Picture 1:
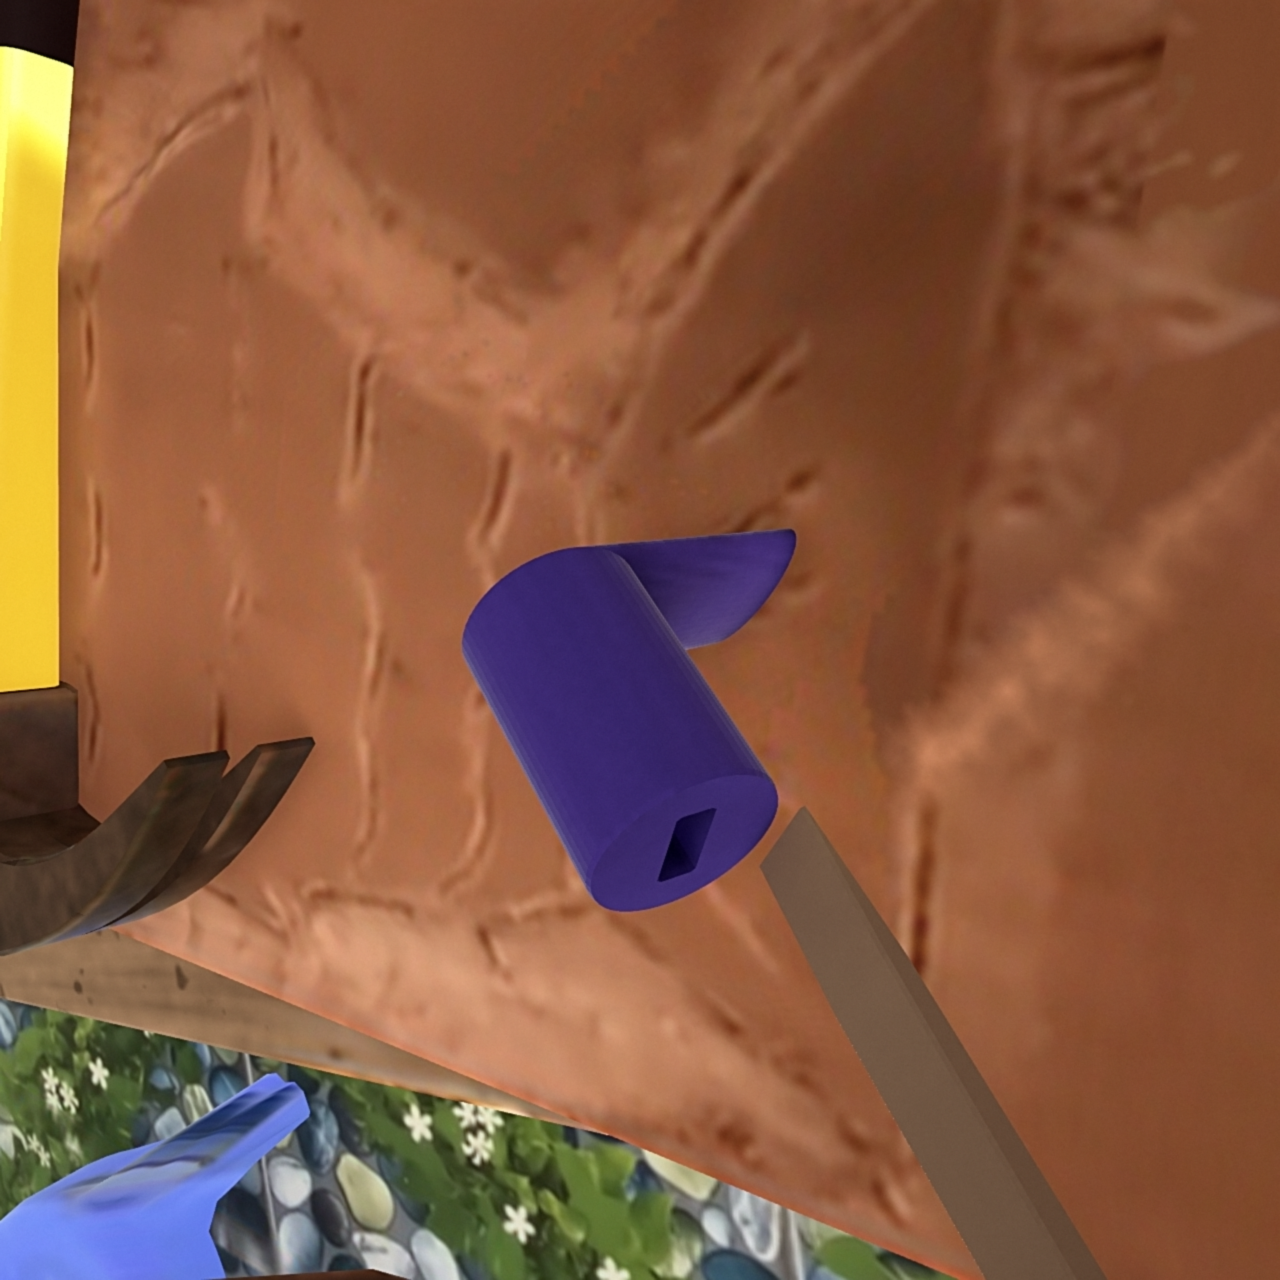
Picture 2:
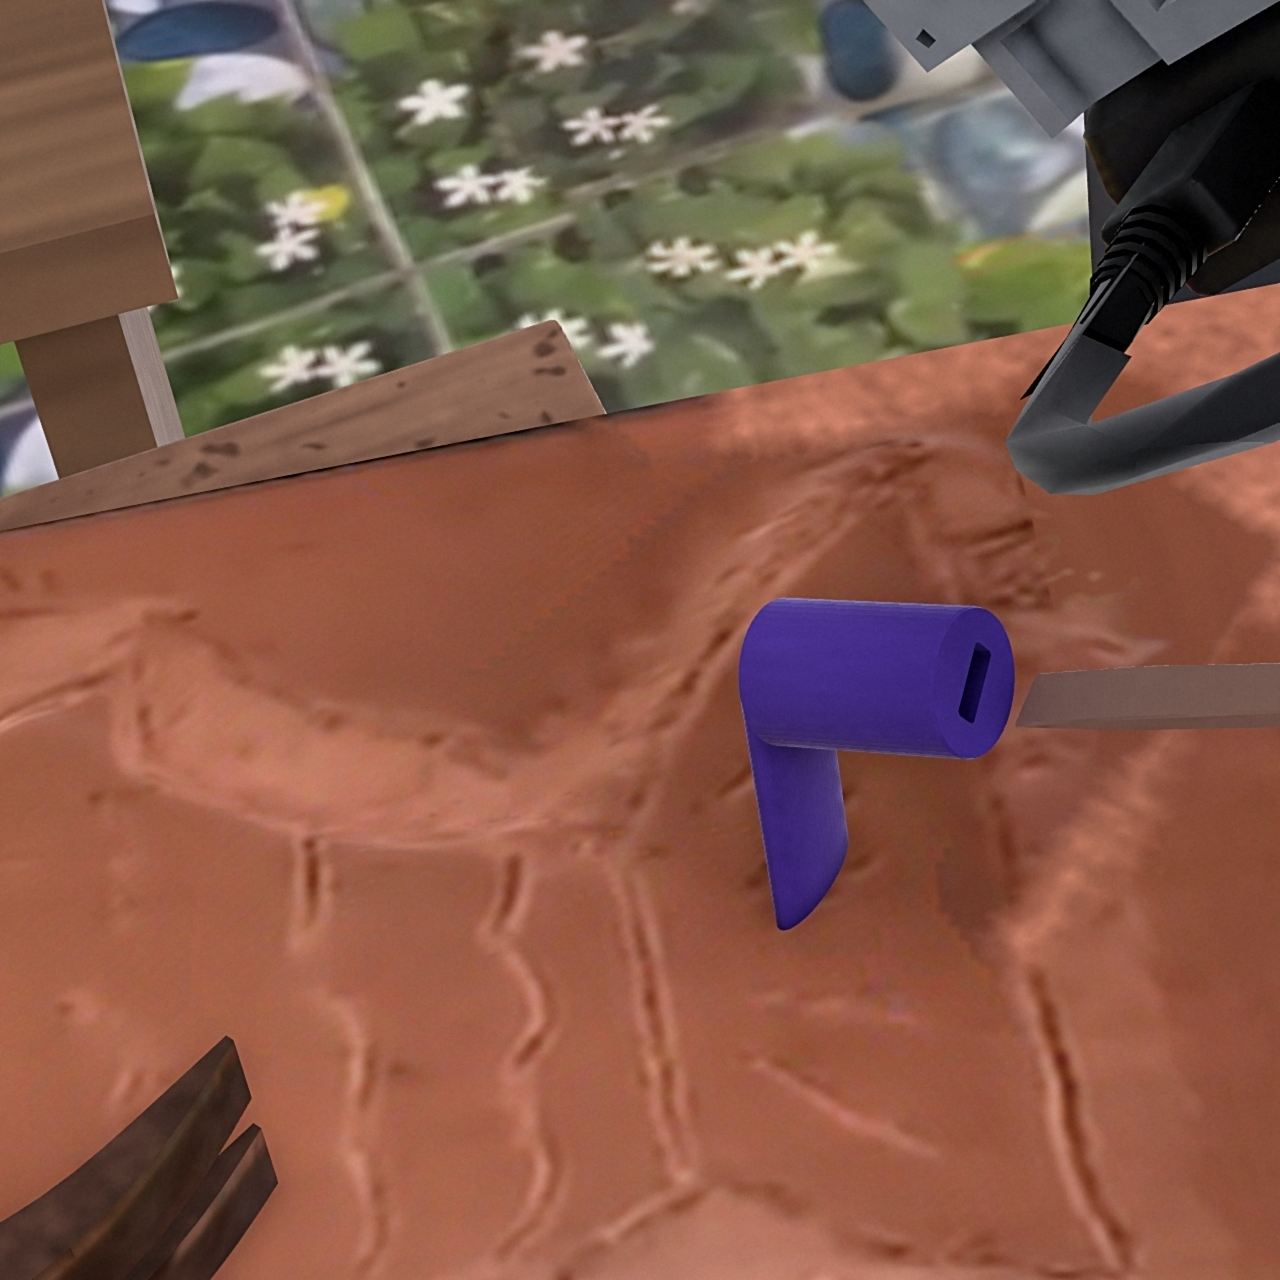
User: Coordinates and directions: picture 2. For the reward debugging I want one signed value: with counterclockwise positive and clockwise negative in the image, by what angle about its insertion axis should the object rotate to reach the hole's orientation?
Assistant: 17°
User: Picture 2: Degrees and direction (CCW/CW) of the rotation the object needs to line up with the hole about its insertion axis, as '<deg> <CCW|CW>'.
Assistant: 17 CCW
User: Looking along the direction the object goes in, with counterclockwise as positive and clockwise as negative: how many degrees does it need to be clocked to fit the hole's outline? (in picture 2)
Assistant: 17°
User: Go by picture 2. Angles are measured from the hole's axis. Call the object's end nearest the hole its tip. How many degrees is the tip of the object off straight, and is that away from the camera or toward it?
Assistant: 3°, away from the camera
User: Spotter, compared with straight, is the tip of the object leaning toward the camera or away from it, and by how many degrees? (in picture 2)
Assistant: Away from the camera, 3°
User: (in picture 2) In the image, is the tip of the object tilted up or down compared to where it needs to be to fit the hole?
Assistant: down
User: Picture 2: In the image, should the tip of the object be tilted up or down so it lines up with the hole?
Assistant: up
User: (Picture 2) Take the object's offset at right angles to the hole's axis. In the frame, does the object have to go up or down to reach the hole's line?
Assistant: It has to go up in the frame.
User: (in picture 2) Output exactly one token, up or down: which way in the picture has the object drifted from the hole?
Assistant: down
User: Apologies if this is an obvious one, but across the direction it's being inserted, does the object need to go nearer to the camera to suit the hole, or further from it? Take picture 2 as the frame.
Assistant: nearer
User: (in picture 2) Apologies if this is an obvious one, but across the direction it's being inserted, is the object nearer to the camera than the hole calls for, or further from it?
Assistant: further
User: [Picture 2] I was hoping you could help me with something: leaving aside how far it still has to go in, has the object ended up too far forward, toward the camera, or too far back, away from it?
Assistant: back
